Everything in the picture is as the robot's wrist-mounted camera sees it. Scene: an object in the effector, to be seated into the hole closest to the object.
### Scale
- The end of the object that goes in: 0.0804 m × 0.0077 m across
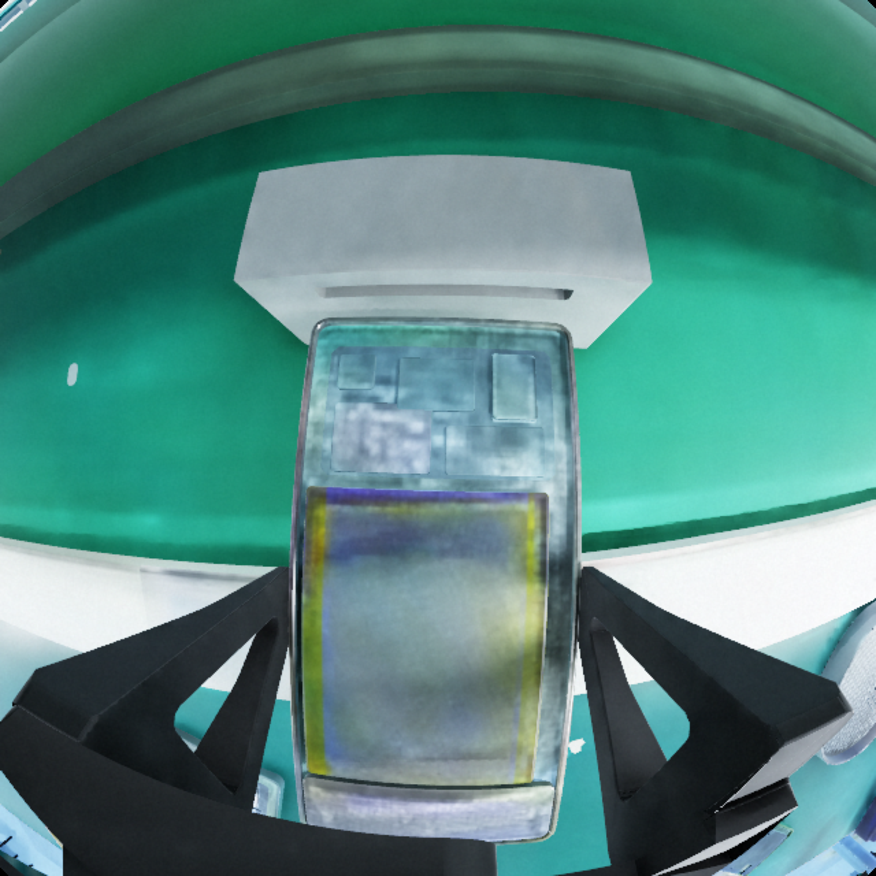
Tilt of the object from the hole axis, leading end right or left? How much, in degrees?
0°
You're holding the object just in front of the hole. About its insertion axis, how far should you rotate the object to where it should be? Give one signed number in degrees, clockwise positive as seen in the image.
-2°
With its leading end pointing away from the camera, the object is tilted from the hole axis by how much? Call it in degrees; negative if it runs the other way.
8
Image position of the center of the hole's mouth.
(442,289)
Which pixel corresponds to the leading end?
(442,321)
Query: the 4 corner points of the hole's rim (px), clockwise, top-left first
(313,287), (574,289), (568,300), (321,298)
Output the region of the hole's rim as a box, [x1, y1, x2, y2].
[313, 287, 574, 300]
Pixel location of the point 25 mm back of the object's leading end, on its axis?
(439,398)
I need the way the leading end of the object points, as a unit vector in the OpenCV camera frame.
[0.03, -0.97, 0.22]
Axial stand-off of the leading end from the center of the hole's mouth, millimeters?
9.9 mm
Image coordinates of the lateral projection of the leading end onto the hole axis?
(442,319)
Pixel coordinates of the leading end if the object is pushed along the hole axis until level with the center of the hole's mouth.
(442,292)
